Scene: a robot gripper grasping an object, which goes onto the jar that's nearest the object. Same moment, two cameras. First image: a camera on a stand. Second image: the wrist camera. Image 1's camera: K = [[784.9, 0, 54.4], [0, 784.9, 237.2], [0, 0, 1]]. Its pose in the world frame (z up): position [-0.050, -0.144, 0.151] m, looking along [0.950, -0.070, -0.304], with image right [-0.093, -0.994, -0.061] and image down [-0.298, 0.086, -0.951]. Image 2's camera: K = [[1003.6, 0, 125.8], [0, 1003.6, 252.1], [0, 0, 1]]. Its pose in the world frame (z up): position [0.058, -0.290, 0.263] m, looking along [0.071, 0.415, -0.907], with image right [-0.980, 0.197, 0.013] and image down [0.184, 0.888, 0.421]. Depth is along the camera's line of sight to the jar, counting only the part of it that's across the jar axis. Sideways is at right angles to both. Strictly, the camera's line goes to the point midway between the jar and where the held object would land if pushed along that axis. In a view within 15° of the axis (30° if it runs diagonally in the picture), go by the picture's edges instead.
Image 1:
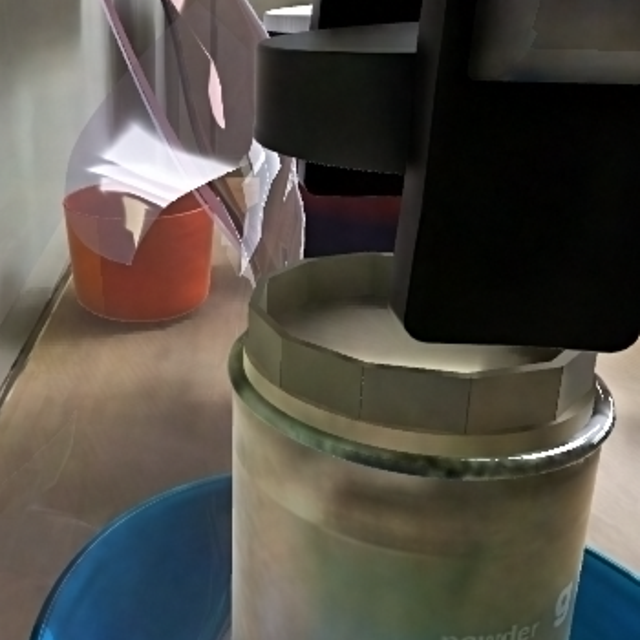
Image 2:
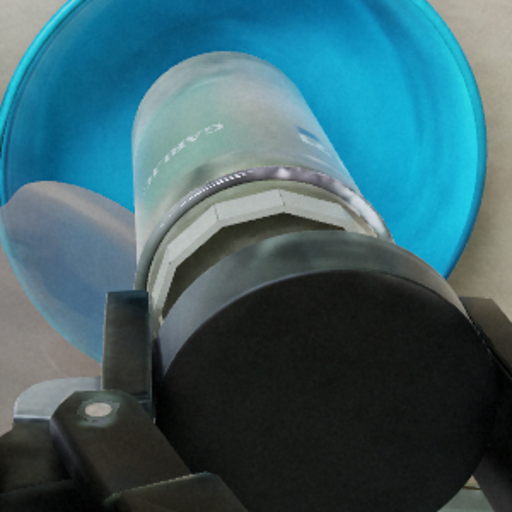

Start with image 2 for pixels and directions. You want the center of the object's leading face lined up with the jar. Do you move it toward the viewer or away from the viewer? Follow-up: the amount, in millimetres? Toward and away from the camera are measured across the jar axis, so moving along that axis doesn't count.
2.5 mm away
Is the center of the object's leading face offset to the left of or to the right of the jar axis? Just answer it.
right
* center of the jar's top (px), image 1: [409, 303]
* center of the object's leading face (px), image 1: [454, 132]
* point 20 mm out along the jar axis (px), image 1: [420, 162]
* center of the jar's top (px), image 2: [275, 319]
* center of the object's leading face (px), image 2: [310, 376]
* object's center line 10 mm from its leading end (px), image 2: [322, 413]
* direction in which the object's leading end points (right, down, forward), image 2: [-0.01, -0.43, 0.90]
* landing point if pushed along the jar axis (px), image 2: [285, 303]
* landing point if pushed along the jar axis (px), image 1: [437, 307]
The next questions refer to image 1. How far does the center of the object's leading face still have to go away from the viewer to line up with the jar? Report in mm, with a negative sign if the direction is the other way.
0.5
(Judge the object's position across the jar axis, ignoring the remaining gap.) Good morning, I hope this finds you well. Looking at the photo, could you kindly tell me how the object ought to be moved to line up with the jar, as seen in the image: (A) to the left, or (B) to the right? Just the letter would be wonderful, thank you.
A
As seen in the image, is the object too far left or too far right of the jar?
Too far right
